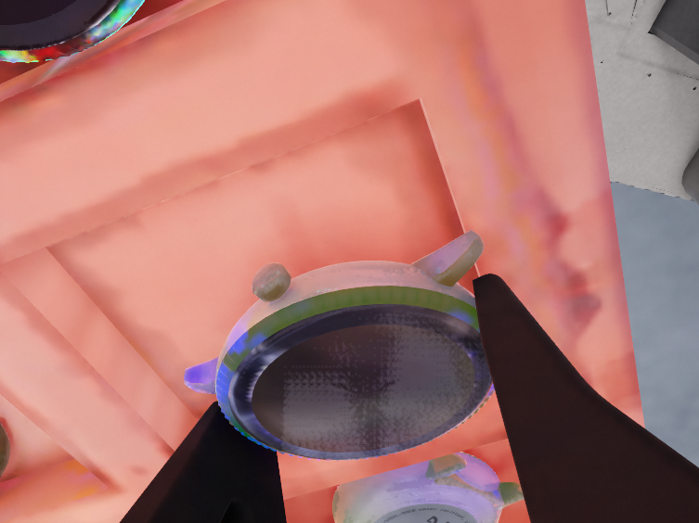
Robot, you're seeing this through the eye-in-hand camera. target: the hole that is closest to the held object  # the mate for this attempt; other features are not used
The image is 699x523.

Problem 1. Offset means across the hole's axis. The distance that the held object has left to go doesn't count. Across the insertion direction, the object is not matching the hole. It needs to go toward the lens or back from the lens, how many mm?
Back from the lens, 1.7 mm.
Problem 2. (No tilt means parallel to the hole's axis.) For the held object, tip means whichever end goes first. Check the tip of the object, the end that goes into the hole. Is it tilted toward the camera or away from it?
Toward the camera
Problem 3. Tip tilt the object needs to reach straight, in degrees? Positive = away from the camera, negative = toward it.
+7°
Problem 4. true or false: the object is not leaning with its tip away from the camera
true
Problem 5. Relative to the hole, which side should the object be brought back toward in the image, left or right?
Left
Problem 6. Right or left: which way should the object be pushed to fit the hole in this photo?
It should be pushed to the left.
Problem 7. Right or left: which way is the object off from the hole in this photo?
It's off to the right.
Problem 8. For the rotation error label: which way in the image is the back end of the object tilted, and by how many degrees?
Right, 4°
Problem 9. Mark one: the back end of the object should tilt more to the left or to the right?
left
